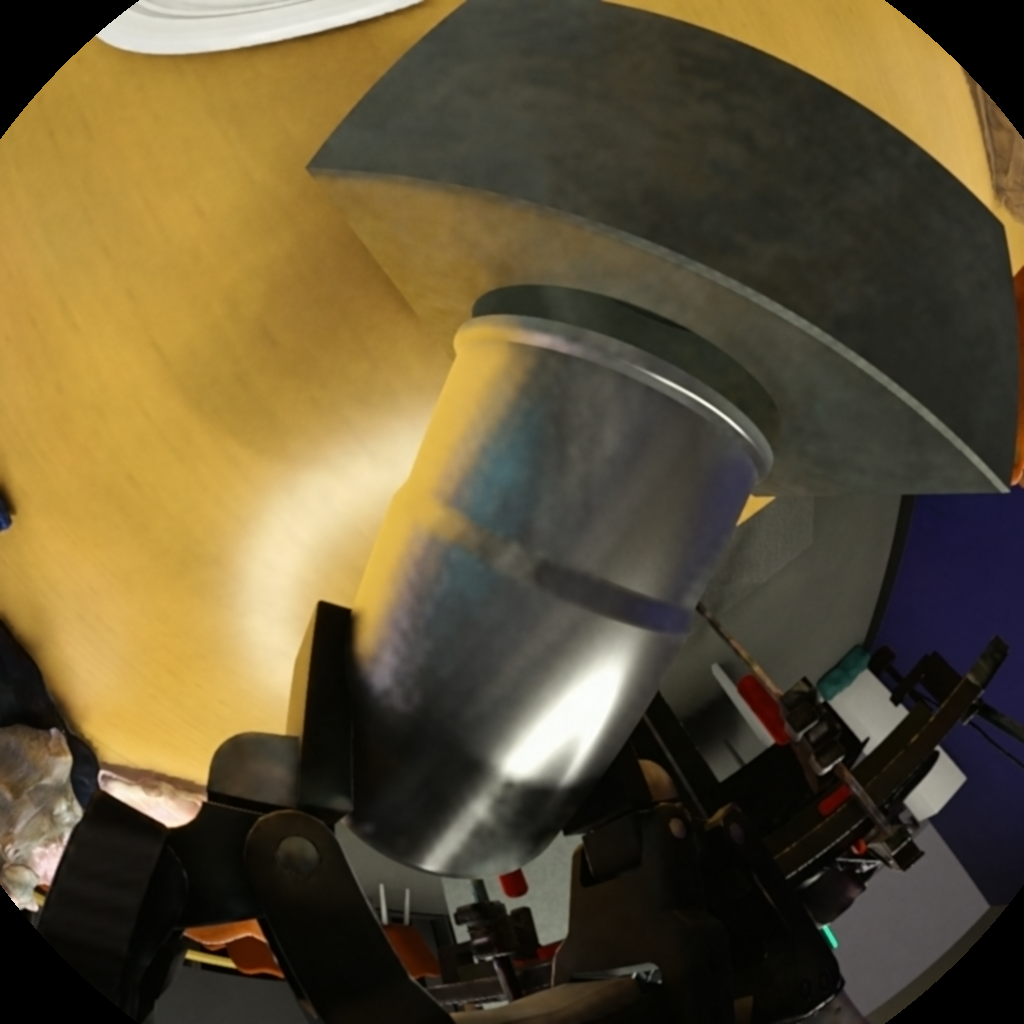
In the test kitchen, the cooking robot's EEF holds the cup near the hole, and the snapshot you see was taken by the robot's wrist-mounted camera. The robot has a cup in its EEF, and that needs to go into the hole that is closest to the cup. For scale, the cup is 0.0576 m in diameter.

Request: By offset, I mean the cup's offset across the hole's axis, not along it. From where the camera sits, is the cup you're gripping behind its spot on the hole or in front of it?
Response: In front
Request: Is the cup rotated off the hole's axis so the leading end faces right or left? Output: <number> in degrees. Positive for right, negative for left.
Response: 1
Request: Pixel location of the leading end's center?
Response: [612, 405]
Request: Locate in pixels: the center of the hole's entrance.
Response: [622, 381]
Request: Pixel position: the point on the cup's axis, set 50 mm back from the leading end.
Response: [495, 661]
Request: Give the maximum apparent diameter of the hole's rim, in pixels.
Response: 332 px
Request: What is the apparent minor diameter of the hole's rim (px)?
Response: 113 px
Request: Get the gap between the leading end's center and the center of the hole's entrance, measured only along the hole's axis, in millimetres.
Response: 5.7 mm
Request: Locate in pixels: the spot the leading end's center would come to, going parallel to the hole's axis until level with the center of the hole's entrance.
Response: [623, 376]
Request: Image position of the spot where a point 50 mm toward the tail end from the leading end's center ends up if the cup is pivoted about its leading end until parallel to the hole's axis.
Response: [498, 664]
